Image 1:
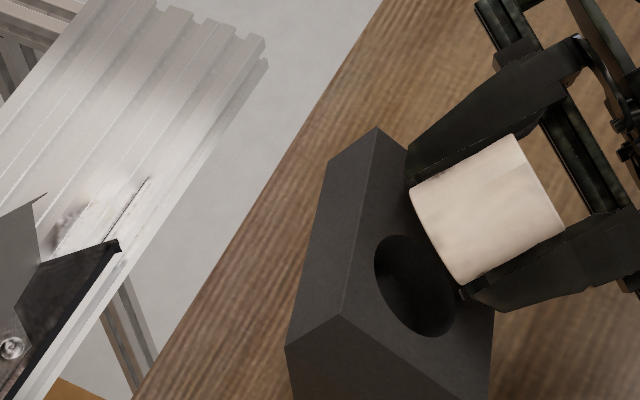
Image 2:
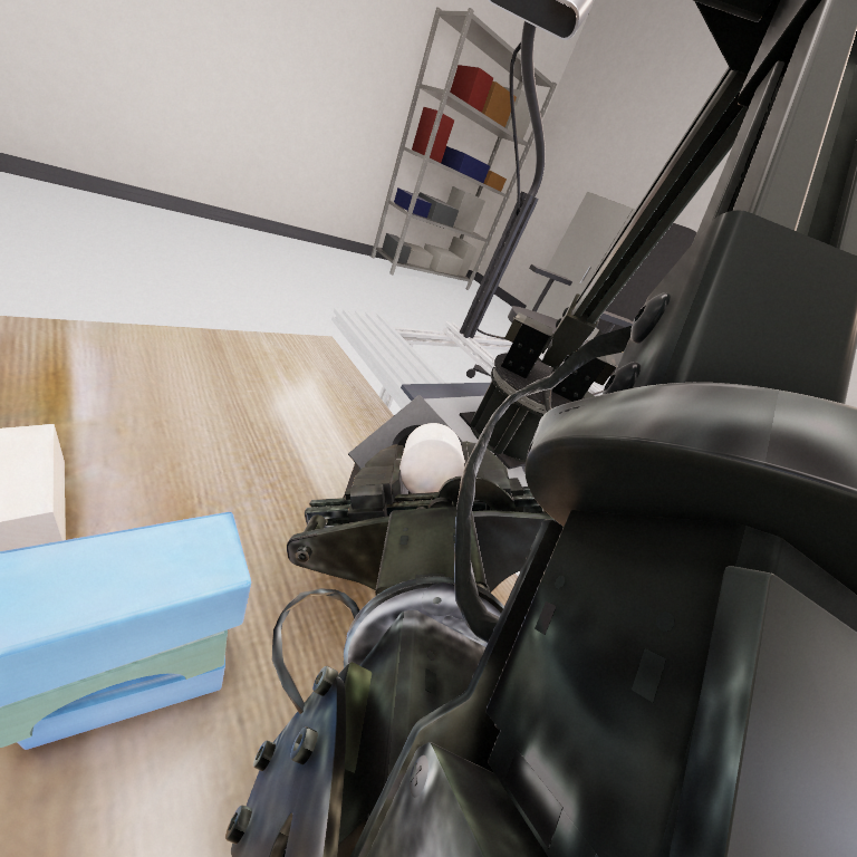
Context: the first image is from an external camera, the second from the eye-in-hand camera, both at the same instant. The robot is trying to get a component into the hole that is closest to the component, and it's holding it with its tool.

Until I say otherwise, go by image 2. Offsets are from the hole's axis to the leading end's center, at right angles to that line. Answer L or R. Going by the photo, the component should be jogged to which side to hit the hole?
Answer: L

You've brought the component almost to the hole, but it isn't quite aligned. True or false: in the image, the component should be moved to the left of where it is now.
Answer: True

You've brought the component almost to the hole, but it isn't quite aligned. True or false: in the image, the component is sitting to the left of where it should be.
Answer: False

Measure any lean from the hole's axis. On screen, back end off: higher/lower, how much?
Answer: Lower, 28.6°

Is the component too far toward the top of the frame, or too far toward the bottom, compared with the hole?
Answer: Too far toward the bottom

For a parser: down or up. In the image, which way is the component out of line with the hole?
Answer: down
